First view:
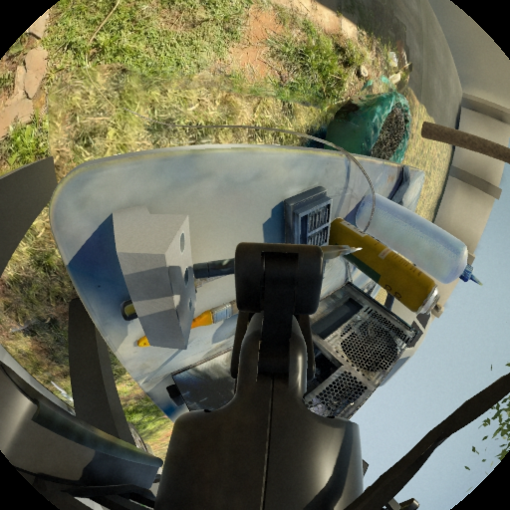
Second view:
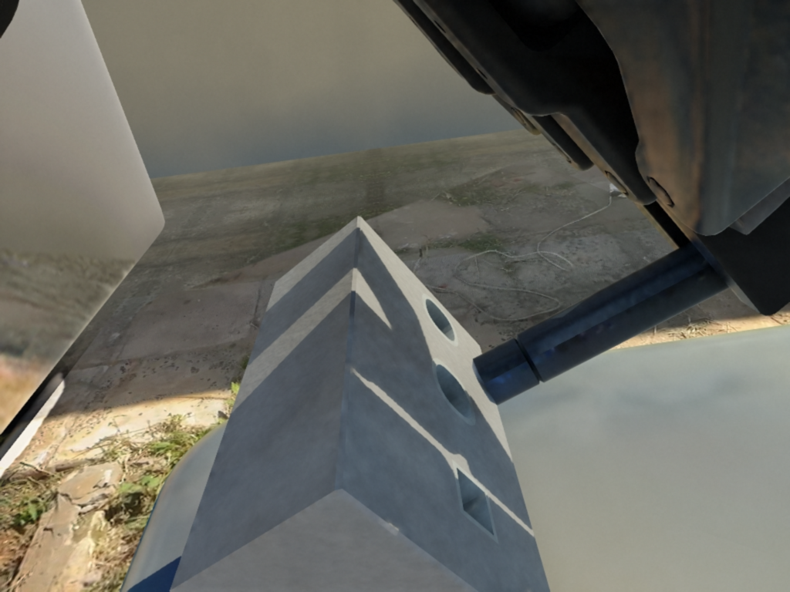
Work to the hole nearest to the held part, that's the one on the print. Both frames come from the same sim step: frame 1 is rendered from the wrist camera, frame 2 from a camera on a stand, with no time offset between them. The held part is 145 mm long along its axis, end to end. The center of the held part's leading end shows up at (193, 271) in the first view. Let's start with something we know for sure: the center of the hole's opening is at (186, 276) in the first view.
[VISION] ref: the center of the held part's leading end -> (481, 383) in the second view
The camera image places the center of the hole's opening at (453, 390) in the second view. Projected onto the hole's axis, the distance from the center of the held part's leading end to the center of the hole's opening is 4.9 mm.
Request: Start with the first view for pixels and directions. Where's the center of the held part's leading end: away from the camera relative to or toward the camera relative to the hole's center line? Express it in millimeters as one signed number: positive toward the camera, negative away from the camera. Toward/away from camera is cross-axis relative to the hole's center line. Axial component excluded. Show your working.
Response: The first view: leading end at (193, 271), hole at (186, 276)
The second view: leading end at (481, 383), hole at (453, 390)
Let g be the gap along the axis, d the offset away from the first view's camera, and s the offset downward in the first view
s ≈ -4.2 mm
In the first view it looks 5.2 mm out along the axis: 0.97 g + 0.23 d = 5.2
In the second view it looks 1.9 mm across the axis (down is positive): 1.0 d + 0.01 s = 1.9
Solving: g = 4.9 mm, d = 1.9 mm
Answer: -1.9

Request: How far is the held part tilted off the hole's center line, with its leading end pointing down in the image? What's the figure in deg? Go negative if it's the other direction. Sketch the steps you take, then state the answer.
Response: Leading end at (193, 271)
50 mm back along its center line: (259, 262)
If it were straight, that would be at (260, 274)
The difference has a component of 11.8 px up in the image
At about 1.32 px/mm, that's 11.8 / 1.32 = 8.9 mm
Its tail end leans asin(8.9 / 50) = 10° that way, so its leading end points down in the image
Answer: +10

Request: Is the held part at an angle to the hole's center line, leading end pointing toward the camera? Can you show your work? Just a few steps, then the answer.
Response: If it were straight, the held part would be seen about 79° from end-on
It's seen about 83° from end-on
Its tail end leans 83 - 79 = 4° away from the camera, so its leading end points toward the camera
Answer: yes

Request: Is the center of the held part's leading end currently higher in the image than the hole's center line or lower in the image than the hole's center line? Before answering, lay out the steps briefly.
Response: Leading end at (193, 271), hole at (186, 276)
Gap along the axis ≈ 4.9 mm
Pushed straight in, it lands at (187, 271)
Its miss has a component of 5.7 px up in the image
Scale that way ≈ 1.34 px/mm
Offset = 5.7 / 1.34 = 4.3 mm
Answer: higher
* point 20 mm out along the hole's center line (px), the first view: (213, 278)
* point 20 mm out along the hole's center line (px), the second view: (531, 342)
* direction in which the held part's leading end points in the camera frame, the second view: [-0.86, 0.48, 0.14]
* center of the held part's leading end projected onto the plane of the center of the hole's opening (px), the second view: (463, 395)
